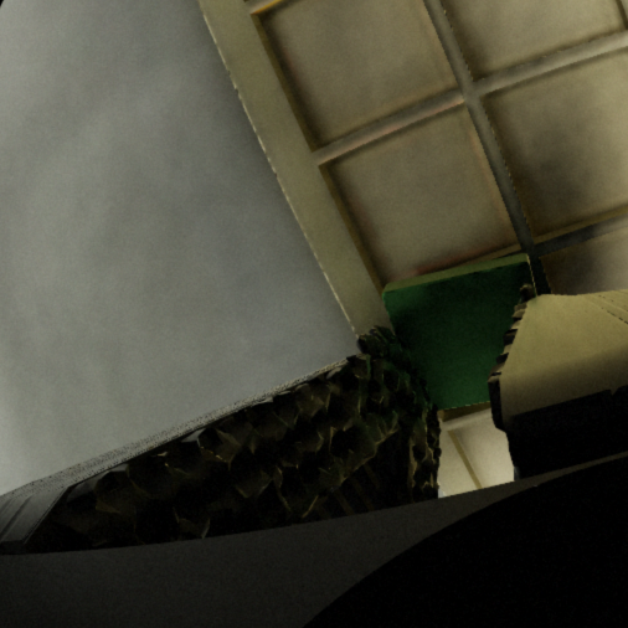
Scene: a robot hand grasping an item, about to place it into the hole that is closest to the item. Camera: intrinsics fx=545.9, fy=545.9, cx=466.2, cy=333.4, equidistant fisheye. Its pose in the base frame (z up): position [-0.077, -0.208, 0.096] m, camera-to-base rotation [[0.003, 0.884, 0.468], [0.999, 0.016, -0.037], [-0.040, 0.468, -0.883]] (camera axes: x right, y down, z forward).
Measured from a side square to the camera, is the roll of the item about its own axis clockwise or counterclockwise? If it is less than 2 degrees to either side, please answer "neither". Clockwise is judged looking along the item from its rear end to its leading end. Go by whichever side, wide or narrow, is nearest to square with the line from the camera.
Counterclockwise
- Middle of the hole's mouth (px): (481, 348)
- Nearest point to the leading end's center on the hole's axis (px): (480, 352)
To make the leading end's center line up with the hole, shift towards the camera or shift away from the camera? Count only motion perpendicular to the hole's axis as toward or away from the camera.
Away
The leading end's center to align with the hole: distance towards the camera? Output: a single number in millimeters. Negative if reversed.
-4.4
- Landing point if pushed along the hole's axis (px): (472, 328)
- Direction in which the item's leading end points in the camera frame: [0.05, -0.46, 0.88]
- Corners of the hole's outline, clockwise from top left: (385, 310), (526, 260), (570, 384), (442, 422)
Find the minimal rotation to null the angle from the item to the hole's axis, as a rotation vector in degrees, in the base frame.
[-1, 0, 0]
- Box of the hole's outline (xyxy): [385, 260, 570, 422]
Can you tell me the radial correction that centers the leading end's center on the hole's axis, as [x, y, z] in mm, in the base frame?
[4.4, 1.6, 0.0]
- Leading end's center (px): (472, 331)
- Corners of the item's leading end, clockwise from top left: (385, 283), (527, 251), (553, 376), (425, 400)
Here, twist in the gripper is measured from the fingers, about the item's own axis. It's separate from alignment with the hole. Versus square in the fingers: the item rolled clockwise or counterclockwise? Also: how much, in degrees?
5 degrees clockwise
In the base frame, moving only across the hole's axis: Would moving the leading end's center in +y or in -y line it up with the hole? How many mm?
1.6 mm +y
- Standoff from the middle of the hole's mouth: 1.4 mm
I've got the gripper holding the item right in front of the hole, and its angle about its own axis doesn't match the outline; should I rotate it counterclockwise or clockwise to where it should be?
Rotate it 7° counterclockwise.
